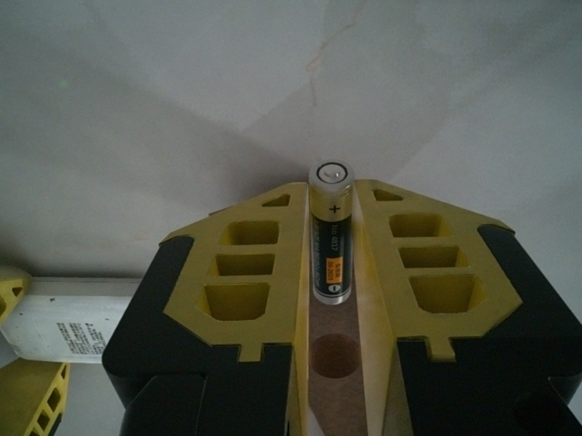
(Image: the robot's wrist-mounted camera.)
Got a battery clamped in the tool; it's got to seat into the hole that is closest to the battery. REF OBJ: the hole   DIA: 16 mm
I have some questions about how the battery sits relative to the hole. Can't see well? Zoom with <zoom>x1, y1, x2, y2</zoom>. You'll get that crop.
<zoom>200, 160, 460, 420</zoom>
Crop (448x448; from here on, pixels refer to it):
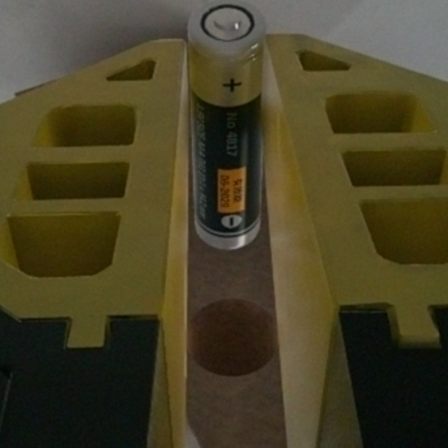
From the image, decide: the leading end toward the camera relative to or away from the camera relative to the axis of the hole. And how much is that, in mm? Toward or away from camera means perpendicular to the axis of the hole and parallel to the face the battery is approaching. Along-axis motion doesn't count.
away, 3.2 mm
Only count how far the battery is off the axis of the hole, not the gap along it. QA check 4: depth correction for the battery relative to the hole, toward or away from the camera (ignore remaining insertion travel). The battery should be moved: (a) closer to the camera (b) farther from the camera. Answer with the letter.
a
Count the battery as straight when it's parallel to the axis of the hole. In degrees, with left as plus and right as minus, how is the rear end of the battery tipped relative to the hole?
-2°
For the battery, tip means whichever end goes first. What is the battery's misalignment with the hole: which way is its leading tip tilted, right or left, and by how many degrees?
Left, 2 degrees
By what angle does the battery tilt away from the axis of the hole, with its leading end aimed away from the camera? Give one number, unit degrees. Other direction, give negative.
5
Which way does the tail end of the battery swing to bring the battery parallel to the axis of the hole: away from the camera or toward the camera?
away
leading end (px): [227, 225]
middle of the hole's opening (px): [232, 336]
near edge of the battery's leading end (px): [228, 252]
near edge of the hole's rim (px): [233, 376]
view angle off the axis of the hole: 35°
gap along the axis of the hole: 25.1 mm
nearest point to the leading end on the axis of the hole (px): [227, 240]
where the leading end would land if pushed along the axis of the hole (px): [232, 321]
